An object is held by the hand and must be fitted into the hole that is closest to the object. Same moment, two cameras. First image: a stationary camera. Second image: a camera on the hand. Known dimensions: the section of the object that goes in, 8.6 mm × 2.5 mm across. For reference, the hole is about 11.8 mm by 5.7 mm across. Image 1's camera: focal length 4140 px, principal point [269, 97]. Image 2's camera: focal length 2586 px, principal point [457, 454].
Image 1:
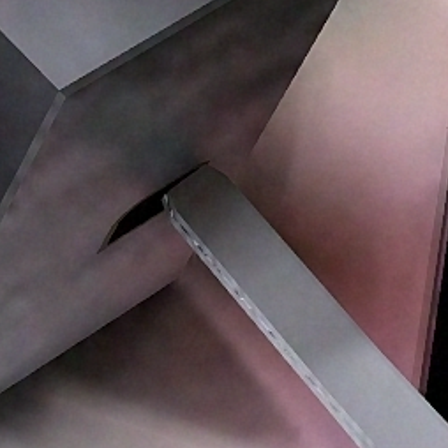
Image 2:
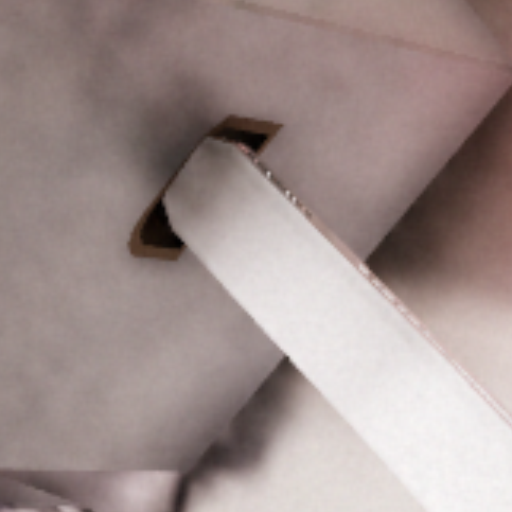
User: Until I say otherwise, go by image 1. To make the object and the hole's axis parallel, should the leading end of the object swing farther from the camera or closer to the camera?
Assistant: farther
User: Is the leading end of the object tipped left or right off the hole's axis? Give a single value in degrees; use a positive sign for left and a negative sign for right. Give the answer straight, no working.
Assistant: -3
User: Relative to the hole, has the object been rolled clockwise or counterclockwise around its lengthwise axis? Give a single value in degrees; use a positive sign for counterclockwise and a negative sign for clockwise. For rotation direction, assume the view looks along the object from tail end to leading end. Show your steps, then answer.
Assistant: Across its leading end, its midline runs from [160, 197] to [206, 163]
Matched to the hole, that would run from [160, 198] to [206, 163]
So it's rolled about 1° clockwise
Answer: -1
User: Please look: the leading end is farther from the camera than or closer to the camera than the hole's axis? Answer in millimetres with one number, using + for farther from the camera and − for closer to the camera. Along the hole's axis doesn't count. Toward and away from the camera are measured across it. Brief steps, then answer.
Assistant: Image 1: leading end at [183, 180], hole at [155, 204]
Image 2: leading end at [189, 168], hole at [197, 189]
Let g be the gap along the axis, d the offset away from image 1's camera, and s the offset to the right in image 1
s ≈ 3.7 mm
In image 1 it looks 0.3 mm out along the axis: 0.97 g + 0.25 d = 0.3
In image 2 it looks 0.4 mm across the axis (right is positive): 0.94 d + 0.34 s = 0.4
Solving: g = 0.5 mm, d = -0.9 mm
Answer: -0.9
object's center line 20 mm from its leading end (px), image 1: [319, 332]
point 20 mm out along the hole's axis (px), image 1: [294, 346]
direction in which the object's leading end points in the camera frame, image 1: [-0.67, -0.74, 0.10]
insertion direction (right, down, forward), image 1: [-0.68, -0.69, 0.25]
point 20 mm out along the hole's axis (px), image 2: [338, 389]
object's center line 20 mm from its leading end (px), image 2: [369, 357]
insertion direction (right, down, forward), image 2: [-0.53, -0.74, 0.41]
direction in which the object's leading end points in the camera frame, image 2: [-0.65, -0.69, 0.31]
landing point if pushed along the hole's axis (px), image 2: [185, 163]
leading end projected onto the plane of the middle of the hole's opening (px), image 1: [180, 176]
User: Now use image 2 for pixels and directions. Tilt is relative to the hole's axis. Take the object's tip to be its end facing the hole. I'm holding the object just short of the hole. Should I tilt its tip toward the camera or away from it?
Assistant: Away from the camera.
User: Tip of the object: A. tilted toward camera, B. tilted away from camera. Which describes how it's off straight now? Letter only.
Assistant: A
